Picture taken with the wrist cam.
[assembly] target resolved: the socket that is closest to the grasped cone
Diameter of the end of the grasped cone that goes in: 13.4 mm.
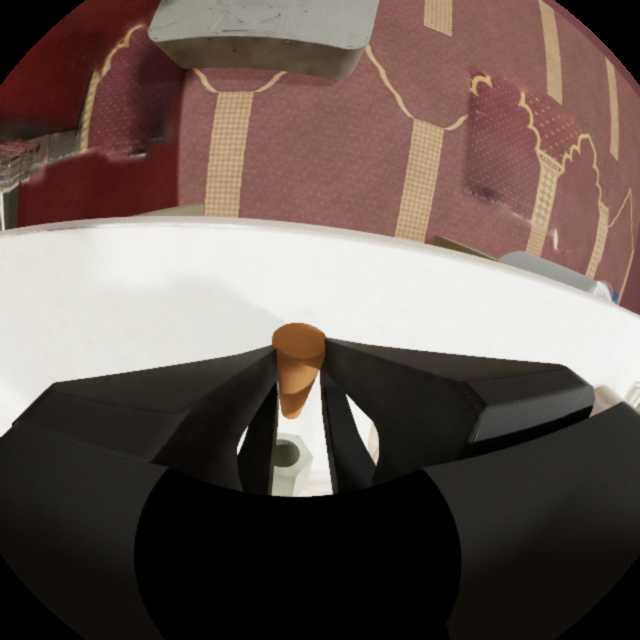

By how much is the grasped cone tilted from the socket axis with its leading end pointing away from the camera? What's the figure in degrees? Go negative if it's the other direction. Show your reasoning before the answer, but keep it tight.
If it were straight, the grasped cone would be seen about 44° from end-on
It's seen about 33° from end-on
Its rear end leans 44 - 33 = 11° nearer to the camera, so its leading end points further from the camera
Answer: 11

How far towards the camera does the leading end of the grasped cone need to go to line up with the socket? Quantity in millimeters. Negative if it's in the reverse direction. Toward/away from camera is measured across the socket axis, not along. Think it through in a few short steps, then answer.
Leading end at [290, 412], socket at [282, 452]
Gap along the axis ≈ 18.1 mm
Pushed straight in, it lands at [287, 440]
Its miss has a component of 13.0 px further from the camera
Scale that way ≈ 1.77 px/mm
Offset = 13.0 / 1.77 = 7.3 mm
Answer: 7.3

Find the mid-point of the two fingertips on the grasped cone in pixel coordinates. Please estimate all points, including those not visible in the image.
[300, 358]

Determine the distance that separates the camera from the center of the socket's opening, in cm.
12.1 cm

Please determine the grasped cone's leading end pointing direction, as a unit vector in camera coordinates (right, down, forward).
[-0.15, 0.79, 0.60]

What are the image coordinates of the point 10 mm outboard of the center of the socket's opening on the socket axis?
[283, 438]

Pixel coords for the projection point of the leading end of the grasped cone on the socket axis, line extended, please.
[285, 425]
